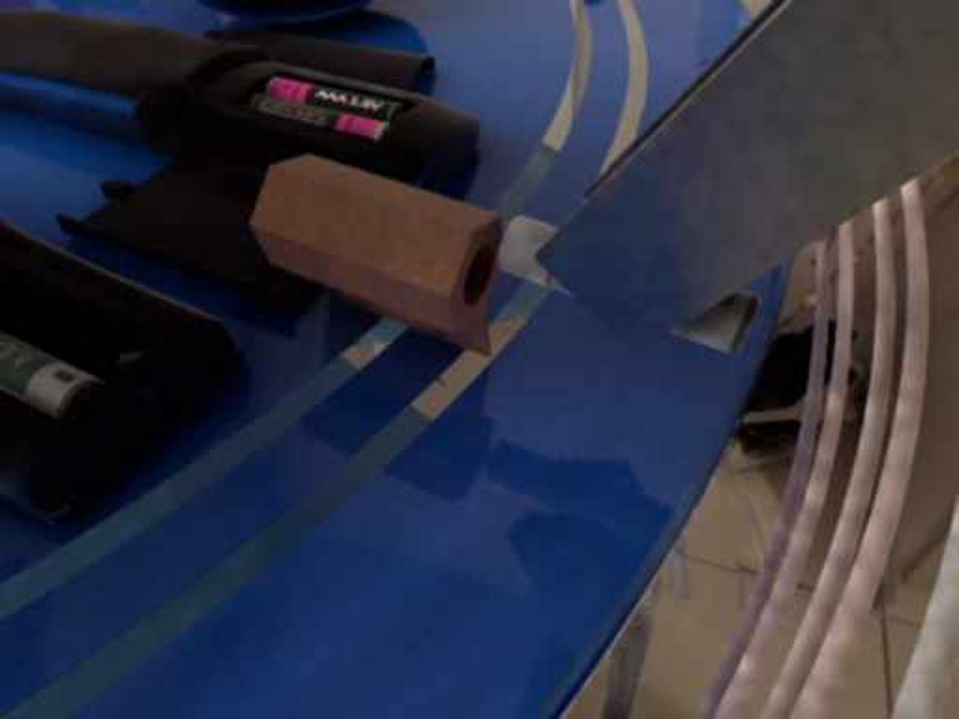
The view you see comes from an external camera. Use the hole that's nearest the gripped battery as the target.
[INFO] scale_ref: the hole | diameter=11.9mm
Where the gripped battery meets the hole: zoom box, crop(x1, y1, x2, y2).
crop(320, 100, 570, 350)
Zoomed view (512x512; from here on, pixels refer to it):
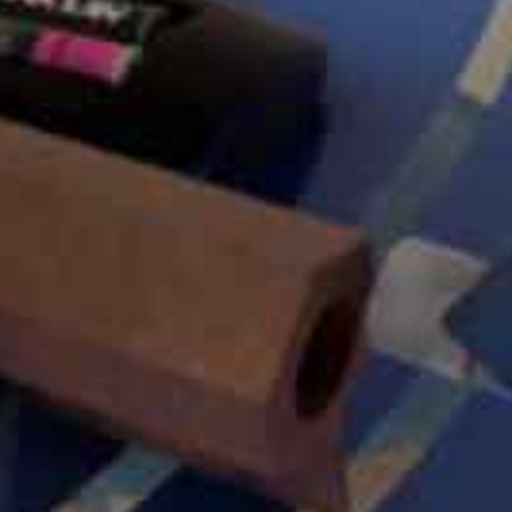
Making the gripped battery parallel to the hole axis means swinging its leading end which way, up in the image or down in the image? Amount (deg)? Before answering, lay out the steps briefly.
Leading end at (378, 288)
10 mm back along its center line: (482, 324)
If it were straight, that would be at (482, 322)
The difference has a component of 2.3 px down in the image
At about 11.76 px/mm, that's 2.3 / 11.76 = 0.2 mm
Its rear end leans asin(0.2 / 10) = 1° that way, so its leading end points up in the image
Final answer: down, 1°
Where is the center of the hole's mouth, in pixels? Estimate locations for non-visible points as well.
(326, 358)
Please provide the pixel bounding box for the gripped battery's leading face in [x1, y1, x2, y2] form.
[351, 233, 403, 343]
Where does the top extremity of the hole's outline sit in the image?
(348, 294)
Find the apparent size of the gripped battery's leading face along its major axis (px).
116 px
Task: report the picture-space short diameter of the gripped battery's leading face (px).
36 px
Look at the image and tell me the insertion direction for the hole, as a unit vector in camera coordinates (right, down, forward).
[-0.89, -0.35, 0.31]
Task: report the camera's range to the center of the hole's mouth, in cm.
12.8 cm
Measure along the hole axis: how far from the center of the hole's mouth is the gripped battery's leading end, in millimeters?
1.9 mm
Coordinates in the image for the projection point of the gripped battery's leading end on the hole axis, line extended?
(345, 365)
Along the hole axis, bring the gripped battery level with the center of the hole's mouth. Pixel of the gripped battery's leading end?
(358, 282)
